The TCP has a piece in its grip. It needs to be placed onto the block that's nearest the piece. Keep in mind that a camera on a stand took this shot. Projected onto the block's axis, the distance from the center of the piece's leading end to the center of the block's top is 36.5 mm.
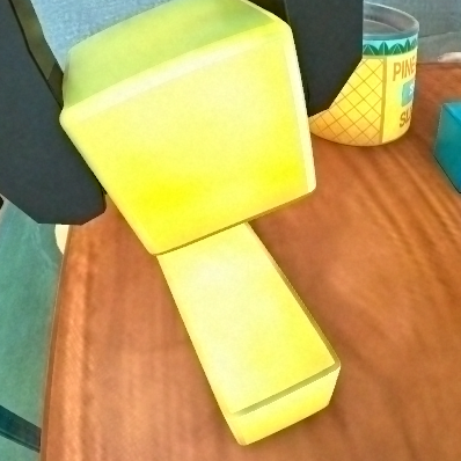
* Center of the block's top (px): [232, 292]
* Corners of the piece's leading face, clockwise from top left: [131, 162], [256, 109], [322, 196], [152, 265]
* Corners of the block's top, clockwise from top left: [149, 238], [234, 202], [346, 365], [226, 423]
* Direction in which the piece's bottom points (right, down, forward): [0.34, 0.56, 0.75]
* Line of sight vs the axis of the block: 35 degrees
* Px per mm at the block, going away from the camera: 3.2
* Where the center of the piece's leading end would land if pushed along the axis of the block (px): [238, 289]

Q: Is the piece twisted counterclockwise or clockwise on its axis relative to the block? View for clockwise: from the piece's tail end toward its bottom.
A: Clockwise

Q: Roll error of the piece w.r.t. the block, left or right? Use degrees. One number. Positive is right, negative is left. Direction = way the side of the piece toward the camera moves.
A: -7

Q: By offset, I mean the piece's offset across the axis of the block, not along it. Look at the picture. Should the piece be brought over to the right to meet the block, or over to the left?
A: left

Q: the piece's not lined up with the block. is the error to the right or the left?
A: to the right

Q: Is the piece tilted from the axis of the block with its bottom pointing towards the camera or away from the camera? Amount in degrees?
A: Away, 3 degrees

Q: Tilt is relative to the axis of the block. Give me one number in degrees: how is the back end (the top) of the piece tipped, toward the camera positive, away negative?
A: +3°

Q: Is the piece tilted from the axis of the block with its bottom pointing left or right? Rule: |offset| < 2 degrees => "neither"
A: Right

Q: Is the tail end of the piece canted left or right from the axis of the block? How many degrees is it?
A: Left, 6 degrees

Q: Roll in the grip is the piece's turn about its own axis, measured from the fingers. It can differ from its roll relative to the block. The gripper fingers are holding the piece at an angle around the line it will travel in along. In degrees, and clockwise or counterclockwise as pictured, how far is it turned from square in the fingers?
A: 7 degrees, clockwise

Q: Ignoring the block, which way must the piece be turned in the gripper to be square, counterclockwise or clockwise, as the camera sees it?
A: It must be turned counterclockwise in the gripper.

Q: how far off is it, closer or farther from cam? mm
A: farther, 0.6 mm

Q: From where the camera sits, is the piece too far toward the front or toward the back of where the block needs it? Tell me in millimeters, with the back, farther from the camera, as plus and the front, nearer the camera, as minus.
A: +0.6 mm
